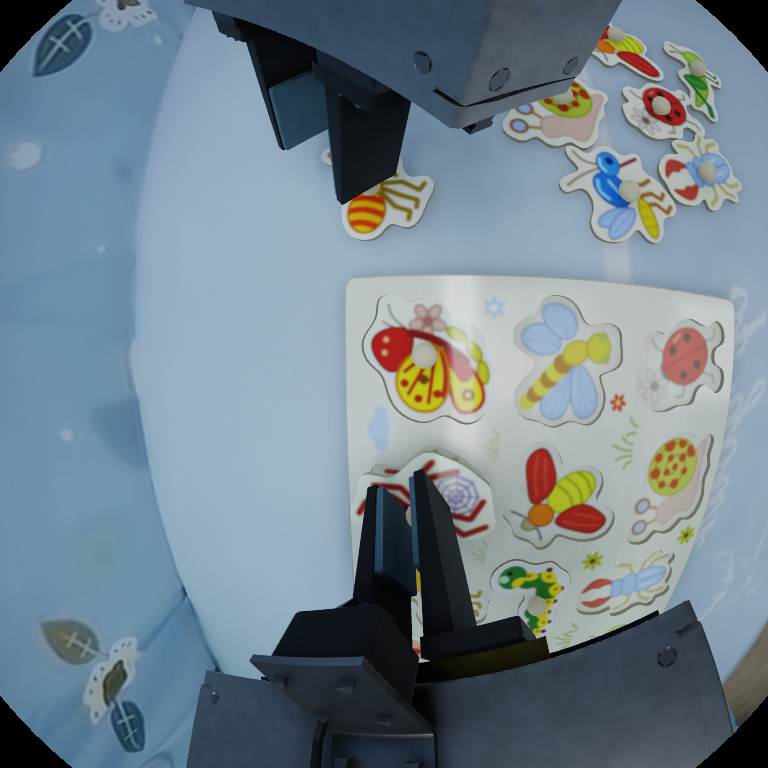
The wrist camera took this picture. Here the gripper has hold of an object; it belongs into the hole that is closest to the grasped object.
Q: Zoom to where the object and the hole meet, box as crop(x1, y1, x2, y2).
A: crop(320, 380, 540, 600)
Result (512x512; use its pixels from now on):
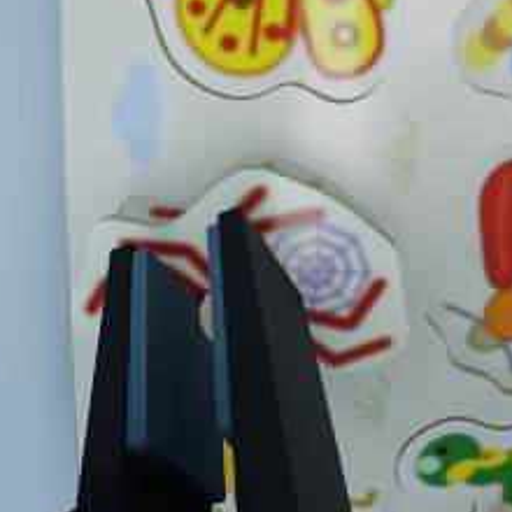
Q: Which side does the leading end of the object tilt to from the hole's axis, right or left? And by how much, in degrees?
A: Left, 1.0 degrees
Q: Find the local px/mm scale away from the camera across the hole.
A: 3.7
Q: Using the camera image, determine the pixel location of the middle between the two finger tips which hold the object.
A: (210, 279)
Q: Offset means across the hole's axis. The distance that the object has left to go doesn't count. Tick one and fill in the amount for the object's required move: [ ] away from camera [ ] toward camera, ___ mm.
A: Away from camera, 6.3 mm
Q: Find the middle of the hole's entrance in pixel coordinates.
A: (242, 280)
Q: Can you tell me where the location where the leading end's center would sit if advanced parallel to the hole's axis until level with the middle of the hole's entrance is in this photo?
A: (254, 259)
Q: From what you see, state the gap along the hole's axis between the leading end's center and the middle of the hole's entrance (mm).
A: 25.1 mm
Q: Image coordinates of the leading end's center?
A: (237, 311)
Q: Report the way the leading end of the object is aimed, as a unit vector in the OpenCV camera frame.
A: [0.24, -0.12, 0.96]
